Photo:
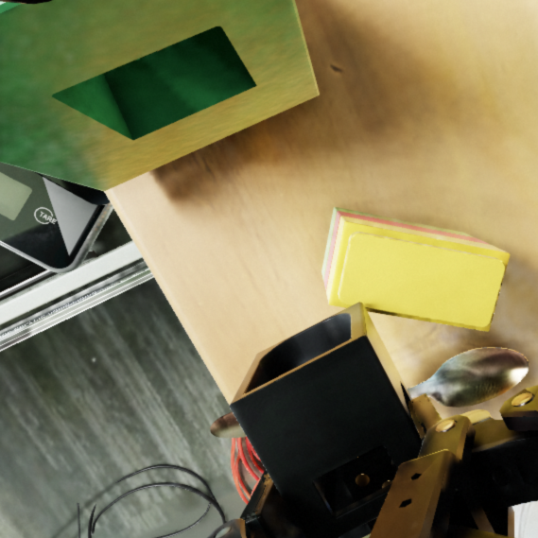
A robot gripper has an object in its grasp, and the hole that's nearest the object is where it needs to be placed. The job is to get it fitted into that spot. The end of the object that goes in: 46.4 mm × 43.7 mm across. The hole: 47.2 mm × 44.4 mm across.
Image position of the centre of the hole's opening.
(169, 90)
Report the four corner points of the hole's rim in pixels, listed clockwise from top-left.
(50, 96), (217, 19), (257, 85), (134, 141)
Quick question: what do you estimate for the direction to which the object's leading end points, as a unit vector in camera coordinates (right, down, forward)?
[-0.45, -0.87, -0.20]
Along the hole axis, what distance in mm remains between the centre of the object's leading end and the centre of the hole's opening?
83.6 mm
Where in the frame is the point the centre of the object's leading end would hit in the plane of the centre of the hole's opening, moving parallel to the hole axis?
(193, 101)
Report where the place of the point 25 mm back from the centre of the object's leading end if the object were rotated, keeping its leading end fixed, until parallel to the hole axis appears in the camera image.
(333, 417)
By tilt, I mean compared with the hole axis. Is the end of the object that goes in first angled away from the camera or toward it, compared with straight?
toward
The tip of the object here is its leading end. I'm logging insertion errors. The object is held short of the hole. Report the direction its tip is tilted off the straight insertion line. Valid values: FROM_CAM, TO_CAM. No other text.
TO_CAM
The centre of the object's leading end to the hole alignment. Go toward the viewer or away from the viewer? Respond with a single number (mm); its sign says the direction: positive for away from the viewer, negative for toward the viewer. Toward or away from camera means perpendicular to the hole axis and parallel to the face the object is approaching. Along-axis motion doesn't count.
-13.4
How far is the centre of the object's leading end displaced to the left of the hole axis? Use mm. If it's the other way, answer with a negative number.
-5.2
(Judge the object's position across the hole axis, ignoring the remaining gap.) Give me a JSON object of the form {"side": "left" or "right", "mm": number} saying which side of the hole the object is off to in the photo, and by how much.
{"side": "right", "mm": 5.2}
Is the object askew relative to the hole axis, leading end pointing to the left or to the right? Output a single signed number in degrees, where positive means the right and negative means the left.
-5
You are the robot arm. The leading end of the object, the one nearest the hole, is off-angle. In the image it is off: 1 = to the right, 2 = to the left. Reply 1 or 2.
2
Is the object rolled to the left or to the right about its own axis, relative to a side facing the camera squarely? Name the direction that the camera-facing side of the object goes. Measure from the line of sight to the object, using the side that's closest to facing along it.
Left
